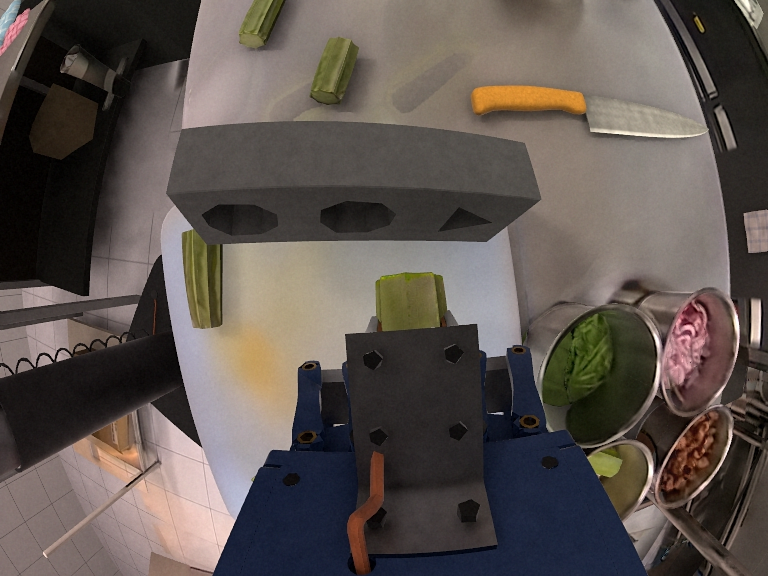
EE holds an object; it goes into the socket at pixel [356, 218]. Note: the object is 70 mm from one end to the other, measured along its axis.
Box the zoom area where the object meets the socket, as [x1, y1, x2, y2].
[300, 130, 570, 400]
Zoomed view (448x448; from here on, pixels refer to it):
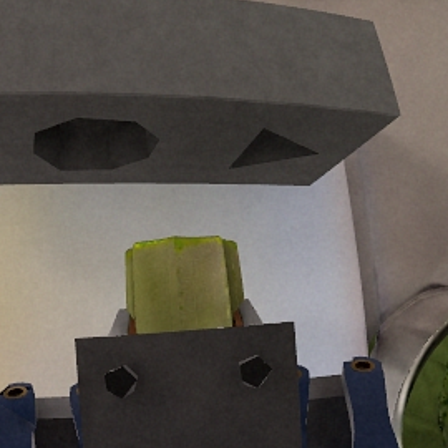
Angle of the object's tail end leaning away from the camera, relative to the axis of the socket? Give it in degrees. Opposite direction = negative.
+5
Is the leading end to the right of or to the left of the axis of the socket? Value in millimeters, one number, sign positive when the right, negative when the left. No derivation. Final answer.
+27
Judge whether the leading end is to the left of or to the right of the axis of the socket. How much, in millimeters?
Right, 27 mm
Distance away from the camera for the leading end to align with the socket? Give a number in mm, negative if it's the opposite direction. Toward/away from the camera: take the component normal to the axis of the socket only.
-6
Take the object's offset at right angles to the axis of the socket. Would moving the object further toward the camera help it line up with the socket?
Yes
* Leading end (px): (177, 245)
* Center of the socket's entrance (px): (92, 147)
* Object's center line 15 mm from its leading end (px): (181, 288)
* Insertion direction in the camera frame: [-0.07, -0.97, 0.22]
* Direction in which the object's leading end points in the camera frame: [-0.07, -0.99, 0.13]
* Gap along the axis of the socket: 36 mm
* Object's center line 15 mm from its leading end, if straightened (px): (181, 288)
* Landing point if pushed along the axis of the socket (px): (168, 148)
